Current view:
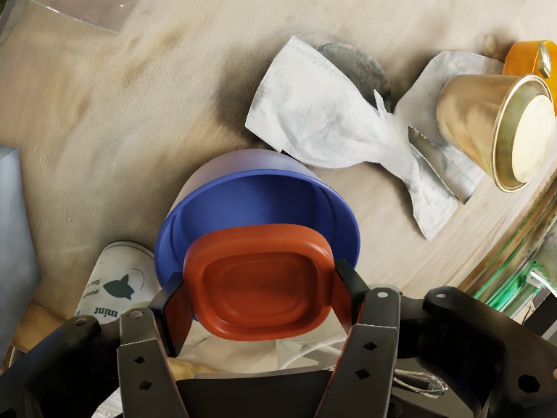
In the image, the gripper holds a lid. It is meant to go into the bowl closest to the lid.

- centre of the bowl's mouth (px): (261, 270)
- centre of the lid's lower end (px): (260, 286)
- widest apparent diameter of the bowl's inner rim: 199 px
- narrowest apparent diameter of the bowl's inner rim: 152 px
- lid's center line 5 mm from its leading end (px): (261, 293)
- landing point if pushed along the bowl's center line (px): (257, 269)
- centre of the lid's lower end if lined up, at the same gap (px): (264, 286)
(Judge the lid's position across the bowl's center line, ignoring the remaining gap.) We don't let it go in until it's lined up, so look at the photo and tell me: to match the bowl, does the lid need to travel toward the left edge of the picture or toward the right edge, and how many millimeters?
Toward the right edge, 1.8 mm
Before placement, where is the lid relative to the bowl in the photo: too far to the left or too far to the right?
It's too far to the left.
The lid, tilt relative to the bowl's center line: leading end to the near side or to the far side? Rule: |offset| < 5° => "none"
none
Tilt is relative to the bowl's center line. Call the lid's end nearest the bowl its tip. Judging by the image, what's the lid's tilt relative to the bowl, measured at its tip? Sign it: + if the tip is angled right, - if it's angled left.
6.0°
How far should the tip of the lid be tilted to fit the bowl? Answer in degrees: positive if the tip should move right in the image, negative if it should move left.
-6.0°
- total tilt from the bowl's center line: 6.1°
